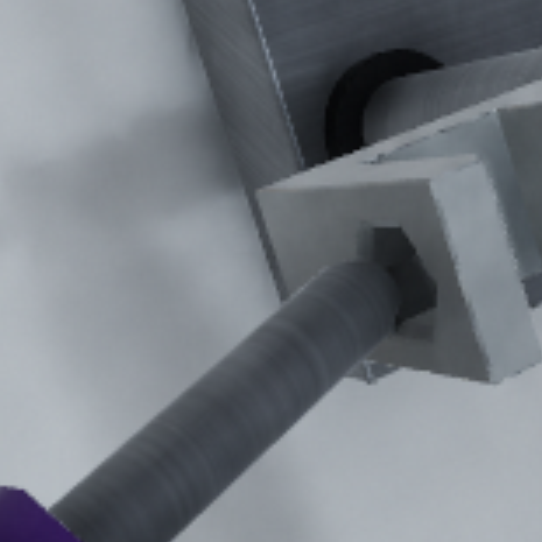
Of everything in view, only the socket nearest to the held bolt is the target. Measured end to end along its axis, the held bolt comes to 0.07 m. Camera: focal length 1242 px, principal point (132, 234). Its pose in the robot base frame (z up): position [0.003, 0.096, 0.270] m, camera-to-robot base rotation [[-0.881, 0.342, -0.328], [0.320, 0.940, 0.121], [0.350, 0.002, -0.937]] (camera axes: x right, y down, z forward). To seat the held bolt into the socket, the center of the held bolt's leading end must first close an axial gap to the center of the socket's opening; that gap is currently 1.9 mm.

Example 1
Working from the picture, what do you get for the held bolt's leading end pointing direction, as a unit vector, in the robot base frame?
[-0.95, -0.22, -0.20]
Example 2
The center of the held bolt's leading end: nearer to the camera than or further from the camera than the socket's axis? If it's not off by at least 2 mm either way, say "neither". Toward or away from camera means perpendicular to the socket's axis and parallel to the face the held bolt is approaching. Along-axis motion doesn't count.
neither
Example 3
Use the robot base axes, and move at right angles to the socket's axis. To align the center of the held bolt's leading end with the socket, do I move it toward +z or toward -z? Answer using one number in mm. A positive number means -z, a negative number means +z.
-0.2
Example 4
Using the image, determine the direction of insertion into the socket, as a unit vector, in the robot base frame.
[-1.00, 0.00, 0.00]
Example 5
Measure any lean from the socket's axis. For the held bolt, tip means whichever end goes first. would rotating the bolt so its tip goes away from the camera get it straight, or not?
no
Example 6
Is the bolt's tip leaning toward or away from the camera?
It's leaning away from the camera.
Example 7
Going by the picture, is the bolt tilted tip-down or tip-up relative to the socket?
tip-up
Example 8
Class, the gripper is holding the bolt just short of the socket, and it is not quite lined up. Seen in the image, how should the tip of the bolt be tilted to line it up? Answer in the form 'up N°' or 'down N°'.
down 15°
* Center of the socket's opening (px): (394, 279)
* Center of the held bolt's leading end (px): (375, 284)
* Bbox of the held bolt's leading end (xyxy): [344, 251, 407, 316]
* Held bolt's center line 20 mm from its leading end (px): (224, 421)
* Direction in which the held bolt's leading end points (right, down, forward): [0.70, -0.53, 0.48]
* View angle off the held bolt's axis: 55°
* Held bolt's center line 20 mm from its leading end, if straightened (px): (177, 370)
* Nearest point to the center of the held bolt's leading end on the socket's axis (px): (377, 286)
